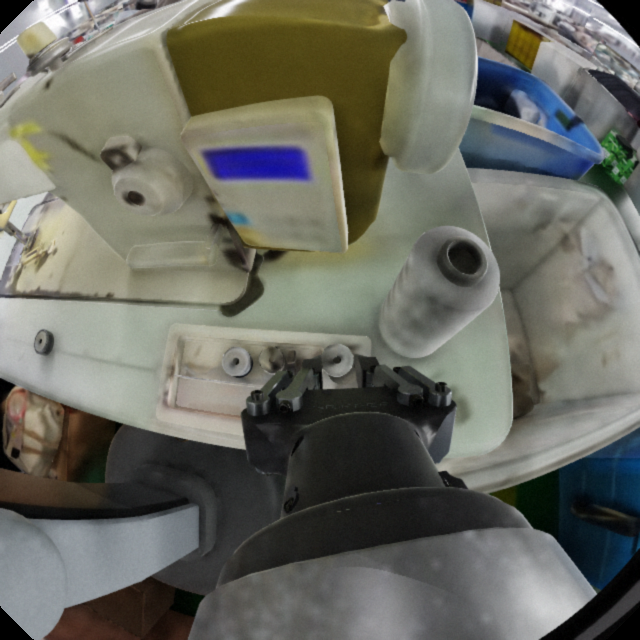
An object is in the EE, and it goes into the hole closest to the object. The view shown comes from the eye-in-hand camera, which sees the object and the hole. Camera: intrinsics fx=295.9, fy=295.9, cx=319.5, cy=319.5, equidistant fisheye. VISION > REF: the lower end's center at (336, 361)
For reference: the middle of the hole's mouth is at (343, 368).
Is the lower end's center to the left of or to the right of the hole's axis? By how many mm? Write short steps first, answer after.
Lower end at (336, 361), hole at (343, 368)
Gap along the axis ≈ 1.9 mm
Pushed straight in, it lands at (336, 361)
Its miss has a component of 6.8 px to the left
Scale that way ≈ 1.22 px/mm
Offset = 6.8 / 1.22 = 5.6 mm
So: 5.6 mm left
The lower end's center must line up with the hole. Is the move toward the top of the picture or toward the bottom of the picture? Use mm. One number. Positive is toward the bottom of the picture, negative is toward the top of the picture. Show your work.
Lower end at (336, 361), hole at (343, 368)
Gap along the axis ≈ 1.9 mm
Pushed straight in, it lands at (336, 361)
Its miss has a component of 6.6 px toward the top of the picture
Scale that way ≈ 1.2 px/mm
Offset = 6.6 / 1.2 = 5.5 mm
So: 5.5
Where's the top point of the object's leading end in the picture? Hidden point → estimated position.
(336, 345)
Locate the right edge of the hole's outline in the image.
(360, 367)
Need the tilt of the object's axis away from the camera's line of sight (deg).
6
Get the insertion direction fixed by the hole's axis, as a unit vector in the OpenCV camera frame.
[0.02, 0.32, 0.95]
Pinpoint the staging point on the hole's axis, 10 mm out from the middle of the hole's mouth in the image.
(344, 365)
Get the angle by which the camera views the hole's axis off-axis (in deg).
10
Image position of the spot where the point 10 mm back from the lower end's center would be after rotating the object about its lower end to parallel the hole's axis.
(336, 358)
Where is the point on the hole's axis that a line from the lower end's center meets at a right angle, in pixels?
(343, 367)
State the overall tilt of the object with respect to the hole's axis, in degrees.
6
